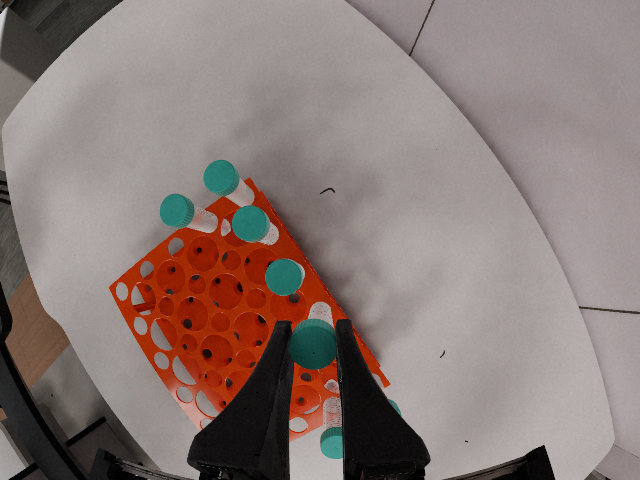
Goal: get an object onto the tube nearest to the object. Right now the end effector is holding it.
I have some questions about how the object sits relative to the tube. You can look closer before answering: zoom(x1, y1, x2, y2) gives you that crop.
zoom(280, 280, 380, 380)
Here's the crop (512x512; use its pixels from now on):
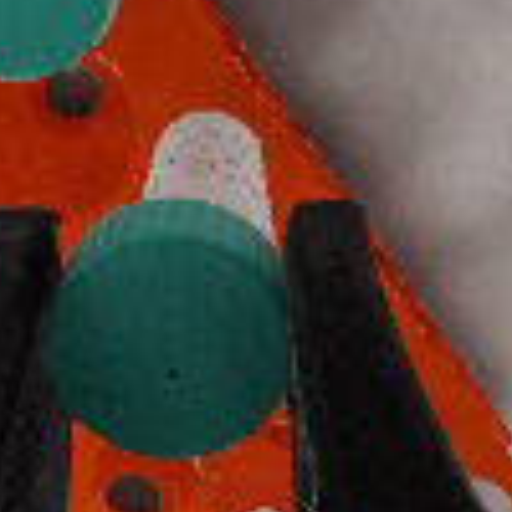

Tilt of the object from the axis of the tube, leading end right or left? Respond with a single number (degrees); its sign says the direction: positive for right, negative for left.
1

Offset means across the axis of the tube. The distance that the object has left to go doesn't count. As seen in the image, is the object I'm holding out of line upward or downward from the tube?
upward

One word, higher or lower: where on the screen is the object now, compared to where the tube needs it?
higher

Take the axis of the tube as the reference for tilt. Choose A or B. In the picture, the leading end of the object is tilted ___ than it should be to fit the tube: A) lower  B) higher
B

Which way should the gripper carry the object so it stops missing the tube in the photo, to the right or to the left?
It should carry it to the right.

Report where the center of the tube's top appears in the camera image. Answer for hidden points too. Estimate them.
(202, 266)

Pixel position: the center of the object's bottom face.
(175, 308)

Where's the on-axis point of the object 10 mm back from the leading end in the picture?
(170, 350)

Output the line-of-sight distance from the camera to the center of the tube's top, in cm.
17.1 cm

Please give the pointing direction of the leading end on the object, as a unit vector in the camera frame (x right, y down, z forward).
[0.03, -0.02, 1.00]

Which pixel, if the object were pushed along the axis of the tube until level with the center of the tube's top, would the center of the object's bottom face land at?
(183, 231)
